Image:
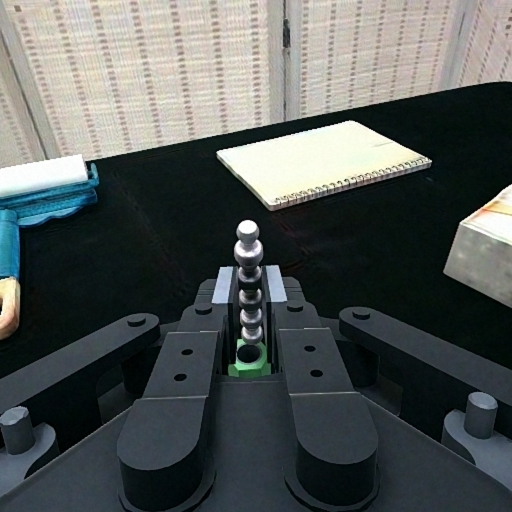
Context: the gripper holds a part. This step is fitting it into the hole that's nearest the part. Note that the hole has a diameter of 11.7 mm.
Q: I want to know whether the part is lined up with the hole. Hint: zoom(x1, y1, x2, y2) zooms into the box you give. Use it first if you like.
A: zoom(170, 260, 310, 400)
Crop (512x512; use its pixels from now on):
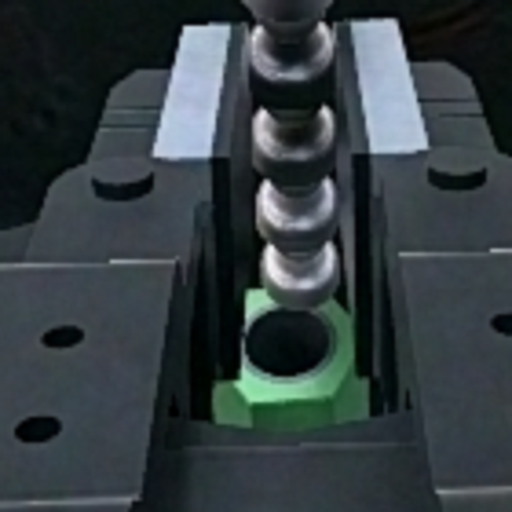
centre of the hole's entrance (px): (286, 341)
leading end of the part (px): (300, 276)
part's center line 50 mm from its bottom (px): (291, 59)
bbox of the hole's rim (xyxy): [244, 307, 329, 377]
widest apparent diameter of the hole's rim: 86 px
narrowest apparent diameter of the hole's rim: 69 px
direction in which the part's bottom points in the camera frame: [0.01, 0.63, 0.78]
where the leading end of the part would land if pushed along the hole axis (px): (302, 308)
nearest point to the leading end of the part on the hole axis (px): (284, 309)

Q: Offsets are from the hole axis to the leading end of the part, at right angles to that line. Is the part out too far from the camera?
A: Yes

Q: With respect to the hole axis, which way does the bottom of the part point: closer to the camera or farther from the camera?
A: farther

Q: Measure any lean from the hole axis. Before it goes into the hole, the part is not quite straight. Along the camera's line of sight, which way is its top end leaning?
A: Toward the camera

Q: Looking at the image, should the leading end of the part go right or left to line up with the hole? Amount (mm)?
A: left, 2.5 mm
